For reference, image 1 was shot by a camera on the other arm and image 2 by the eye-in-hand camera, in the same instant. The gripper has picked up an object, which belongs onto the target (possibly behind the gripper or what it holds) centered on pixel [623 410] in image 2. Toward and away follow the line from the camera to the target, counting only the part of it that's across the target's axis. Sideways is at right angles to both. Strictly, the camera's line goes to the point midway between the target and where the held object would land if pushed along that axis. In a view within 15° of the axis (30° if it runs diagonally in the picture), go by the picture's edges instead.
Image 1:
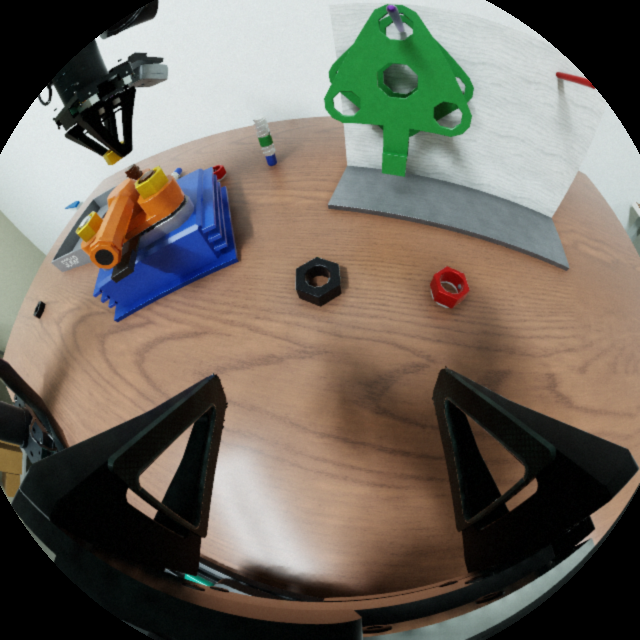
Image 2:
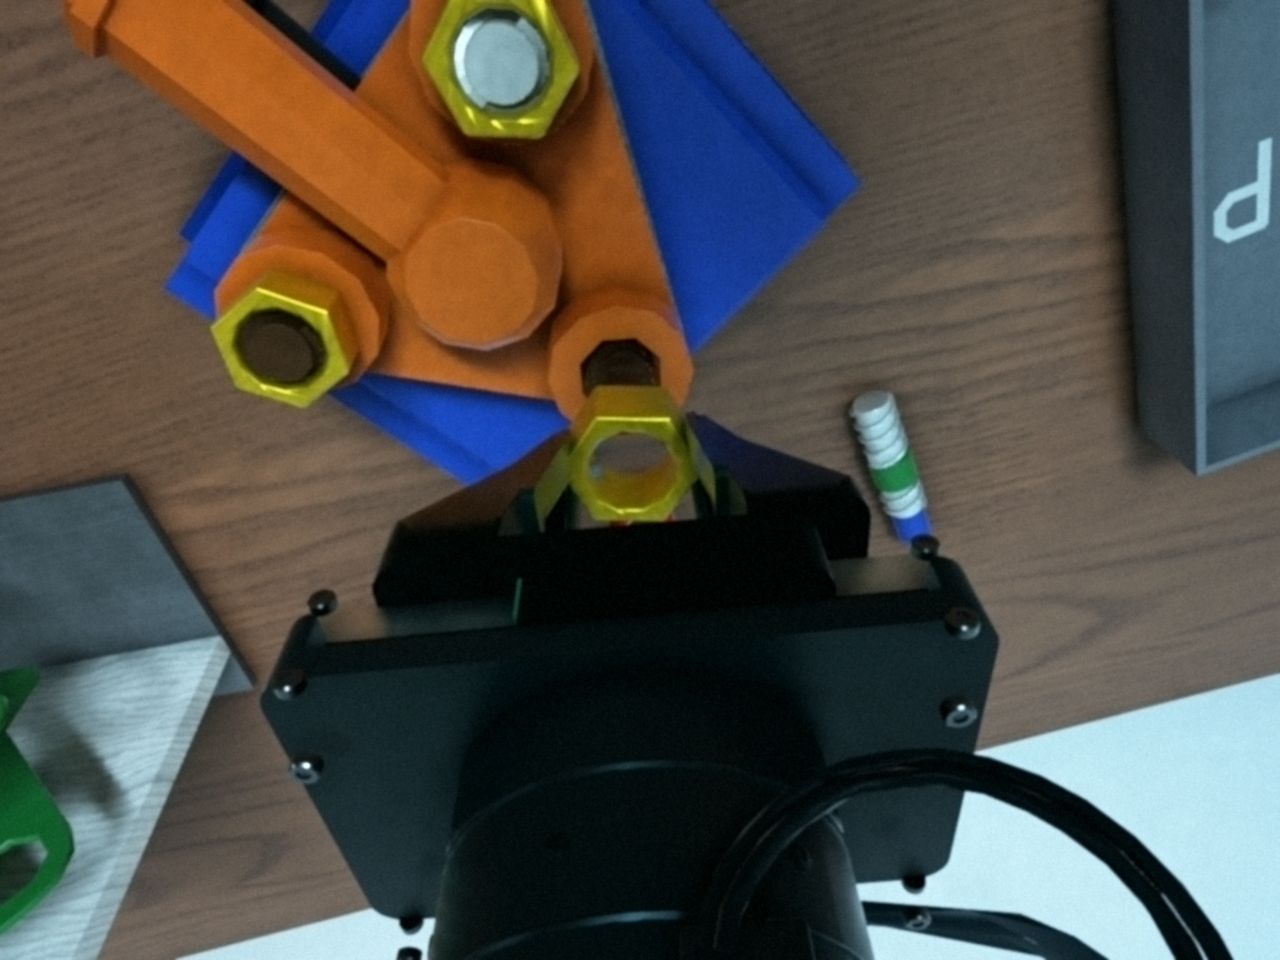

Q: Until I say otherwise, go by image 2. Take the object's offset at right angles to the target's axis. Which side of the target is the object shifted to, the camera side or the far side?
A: The camera side, 3.2 mm.
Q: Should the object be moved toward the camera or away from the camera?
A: away from the camera
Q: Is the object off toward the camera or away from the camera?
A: toward the camera
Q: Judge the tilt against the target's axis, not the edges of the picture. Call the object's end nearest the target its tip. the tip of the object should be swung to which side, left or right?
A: left
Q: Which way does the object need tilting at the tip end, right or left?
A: Left
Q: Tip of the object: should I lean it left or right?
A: Left.
